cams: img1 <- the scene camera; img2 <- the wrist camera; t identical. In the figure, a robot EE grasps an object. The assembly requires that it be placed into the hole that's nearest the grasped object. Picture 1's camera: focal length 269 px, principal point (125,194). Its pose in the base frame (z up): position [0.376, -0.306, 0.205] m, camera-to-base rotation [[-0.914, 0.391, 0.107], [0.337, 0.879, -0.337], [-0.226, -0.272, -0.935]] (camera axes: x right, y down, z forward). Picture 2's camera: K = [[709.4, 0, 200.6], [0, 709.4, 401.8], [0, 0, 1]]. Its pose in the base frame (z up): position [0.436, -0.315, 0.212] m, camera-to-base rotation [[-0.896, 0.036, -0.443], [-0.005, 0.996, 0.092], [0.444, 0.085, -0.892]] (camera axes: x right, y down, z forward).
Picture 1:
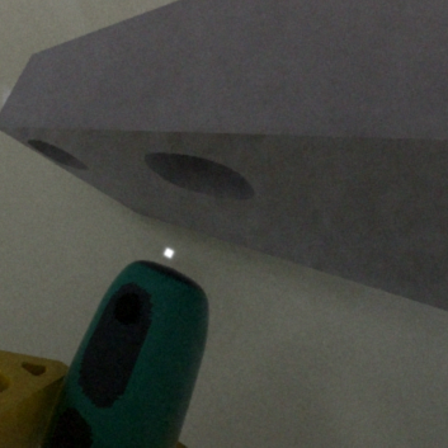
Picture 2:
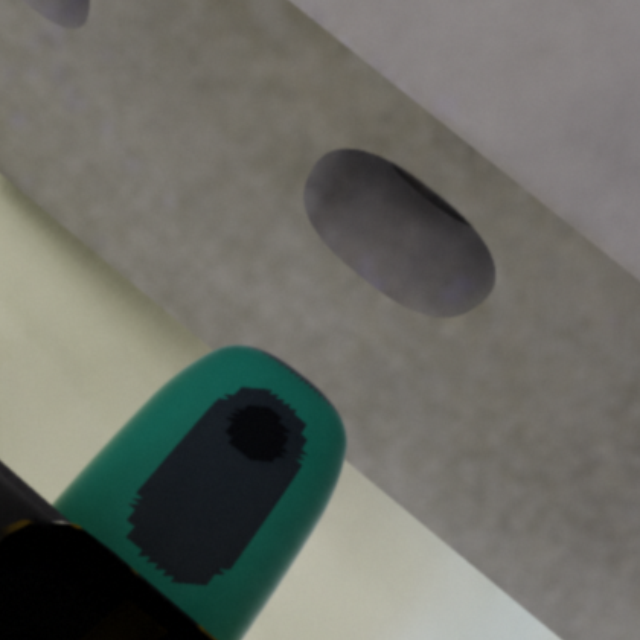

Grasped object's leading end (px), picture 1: (171,267)
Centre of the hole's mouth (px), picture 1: (195,177)
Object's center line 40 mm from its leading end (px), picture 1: (111,424)
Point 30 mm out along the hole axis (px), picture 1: (156,276)
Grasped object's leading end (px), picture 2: (293,381)
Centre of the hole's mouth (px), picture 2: (392,239)
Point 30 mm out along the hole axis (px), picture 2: (269,388)
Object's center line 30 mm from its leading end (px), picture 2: (161,551)
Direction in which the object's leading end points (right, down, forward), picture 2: [0.61, -0.74, 0.27]
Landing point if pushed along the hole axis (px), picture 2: (397,254)
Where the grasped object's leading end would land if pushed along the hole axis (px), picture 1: (205,181)

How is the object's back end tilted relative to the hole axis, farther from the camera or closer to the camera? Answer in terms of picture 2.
Closer

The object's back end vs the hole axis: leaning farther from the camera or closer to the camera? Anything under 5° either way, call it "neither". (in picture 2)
neither

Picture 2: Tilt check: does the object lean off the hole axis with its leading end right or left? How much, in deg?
Left, 1°

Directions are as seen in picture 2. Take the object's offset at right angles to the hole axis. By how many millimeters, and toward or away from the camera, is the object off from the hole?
2 mm away from the camera.

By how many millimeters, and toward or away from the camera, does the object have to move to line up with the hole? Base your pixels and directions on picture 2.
2 mm toward the camera.
